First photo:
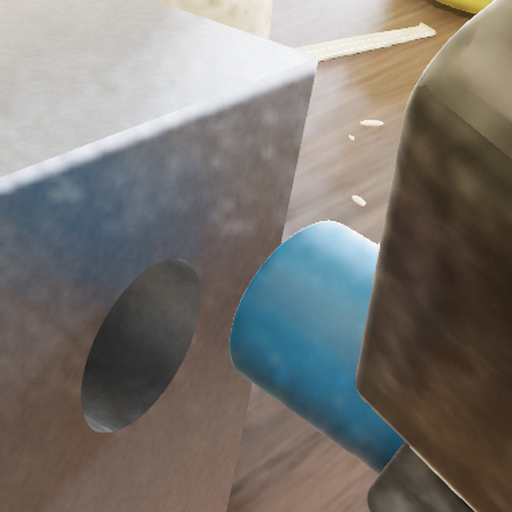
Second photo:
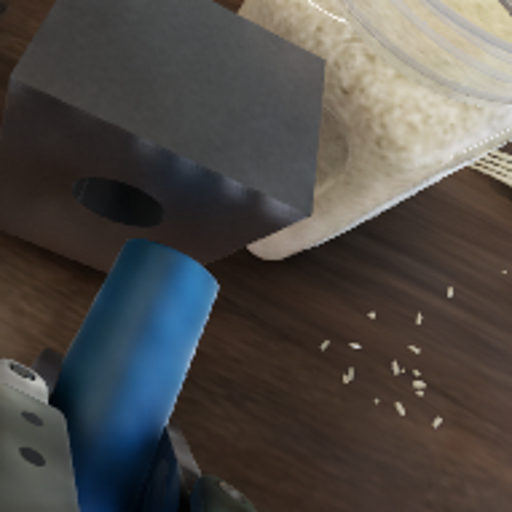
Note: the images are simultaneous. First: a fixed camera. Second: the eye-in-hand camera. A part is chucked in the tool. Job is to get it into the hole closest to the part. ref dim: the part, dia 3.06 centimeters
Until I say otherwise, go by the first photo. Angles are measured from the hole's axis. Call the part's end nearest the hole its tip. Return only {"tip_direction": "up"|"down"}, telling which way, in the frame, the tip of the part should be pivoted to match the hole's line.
{"tip_direction": "down"}
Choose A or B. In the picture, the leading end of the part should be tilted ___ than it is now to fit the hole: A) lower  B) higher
A
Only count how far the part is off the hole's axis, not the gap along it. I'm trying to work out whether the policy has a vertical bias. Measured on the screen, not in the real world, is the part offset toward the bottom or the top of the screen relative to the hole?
Top
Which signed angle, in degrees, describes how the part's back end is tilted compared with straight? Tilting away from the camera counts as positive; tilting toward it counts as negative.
-6°
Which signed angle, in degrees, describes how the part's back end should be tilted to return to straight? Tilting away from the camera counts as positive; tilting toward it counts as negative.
+6°
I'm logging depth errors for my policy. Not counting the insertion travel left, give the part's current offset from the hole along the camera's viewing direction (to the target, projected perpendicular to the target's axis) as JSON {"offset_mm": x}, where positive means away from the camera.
{"offset_mm": 11.5}
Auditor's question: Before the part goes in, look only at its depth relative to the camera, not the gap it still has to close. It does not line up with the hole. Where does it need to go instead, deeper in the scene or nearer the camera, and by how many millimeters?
Nearer the camera, 11.5 mm
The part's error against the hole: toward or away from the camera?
Away
